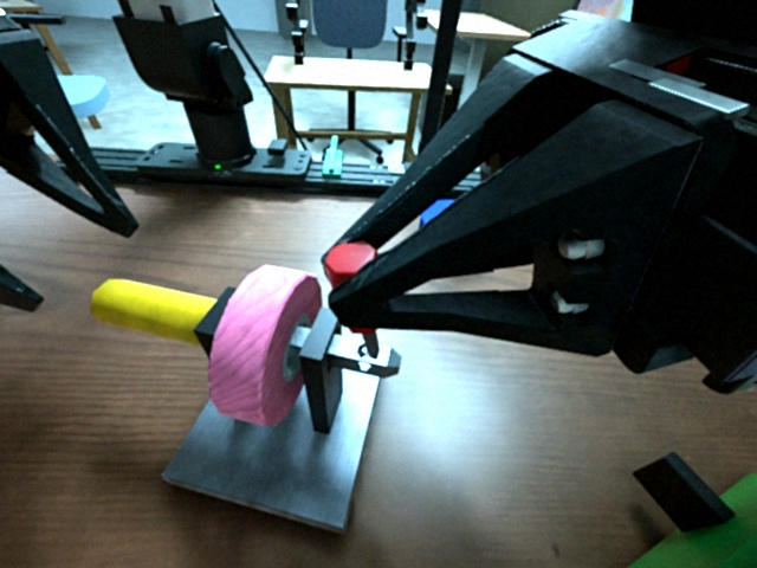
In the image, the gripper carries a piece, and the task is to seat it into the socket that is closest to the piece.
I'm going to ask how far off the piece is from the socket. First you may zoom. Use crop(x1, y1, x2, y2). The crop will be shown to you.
crop(310, 310, 430, 430)
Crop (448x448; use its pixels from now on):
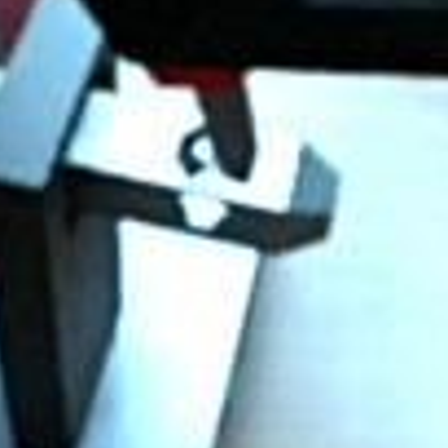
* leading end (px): (242, 179)
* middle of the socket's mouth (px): (211, 154)
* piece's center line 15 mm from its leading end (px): (224, 102)
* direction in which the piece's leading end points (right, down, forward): [0.12, 0.69, 0.72]
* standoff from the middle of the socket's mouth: 8 mm
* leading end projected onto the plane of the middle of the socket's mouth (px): (238, 215)
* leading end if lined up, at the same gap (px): (214, 116)
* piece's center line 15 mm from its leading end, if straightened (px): (251, 99)
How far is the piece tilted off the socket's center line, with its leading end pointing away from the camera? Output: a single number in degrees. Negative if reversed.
2
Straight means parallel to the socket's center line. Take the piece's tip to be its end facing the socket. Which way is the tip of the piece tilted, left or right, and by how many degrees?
Right, 11 degrees
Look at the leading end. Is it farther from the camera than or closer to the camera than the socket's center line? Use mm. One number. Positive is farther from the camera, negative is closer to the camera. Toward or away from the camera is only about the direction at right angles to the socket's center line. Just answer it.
-8
